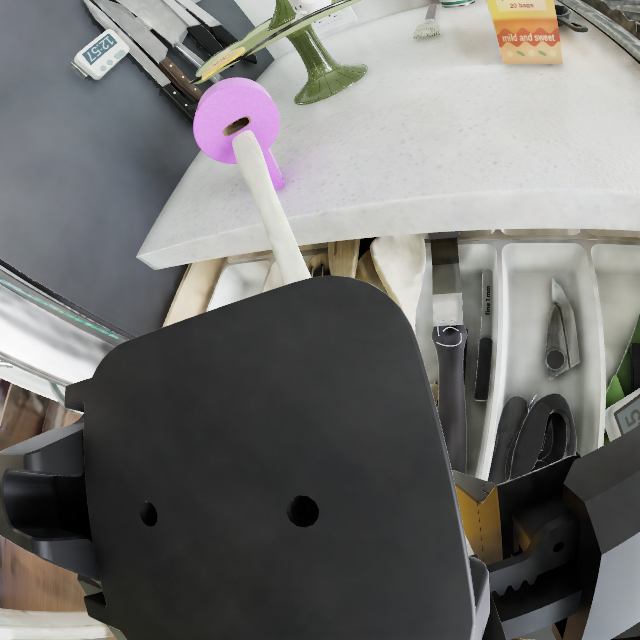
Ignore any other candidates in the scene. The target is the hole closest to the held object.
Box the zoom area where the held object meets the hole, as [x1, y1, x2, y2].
[200, 100, 300, 200]
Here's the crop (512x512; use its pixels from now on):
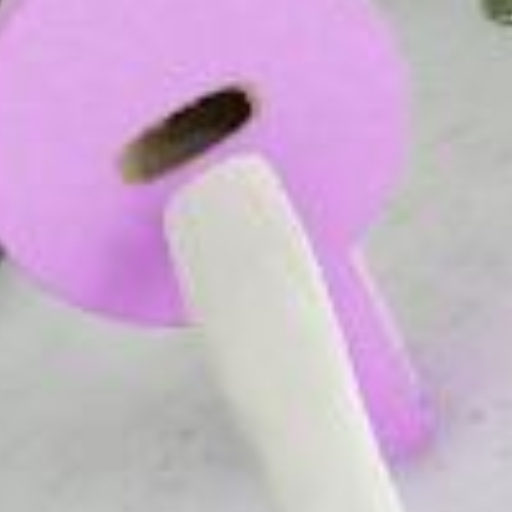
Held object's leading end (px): (211, 178)
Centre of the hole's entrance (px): (187, 133)
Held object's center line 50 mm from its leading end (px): (279, 364)
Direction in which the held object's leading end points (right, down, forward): [-0.34, -0.87, 0.35]
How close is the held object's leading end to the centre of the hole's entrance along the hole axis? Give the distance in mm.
Unclear at this size: roughly 3 to 33 mm. A closer look would help.
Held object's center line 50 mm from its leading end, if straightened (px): (233, 297)
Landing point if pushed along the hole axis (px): (206, 150)
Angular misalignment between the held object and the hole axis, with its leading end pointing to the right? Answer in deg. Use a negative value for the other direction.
-5.2
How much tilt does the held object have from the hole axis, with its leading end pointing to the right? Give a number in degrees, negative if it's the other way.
-5.2
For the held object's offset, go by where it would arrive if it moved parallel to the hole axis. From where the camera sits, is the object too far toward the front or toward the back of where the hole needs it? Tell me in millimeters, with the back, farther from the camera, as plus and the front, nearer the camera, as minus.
+4 mm
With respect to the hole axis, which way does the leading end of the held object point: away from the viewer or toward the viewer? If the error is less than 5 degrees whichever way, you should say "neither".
Toward
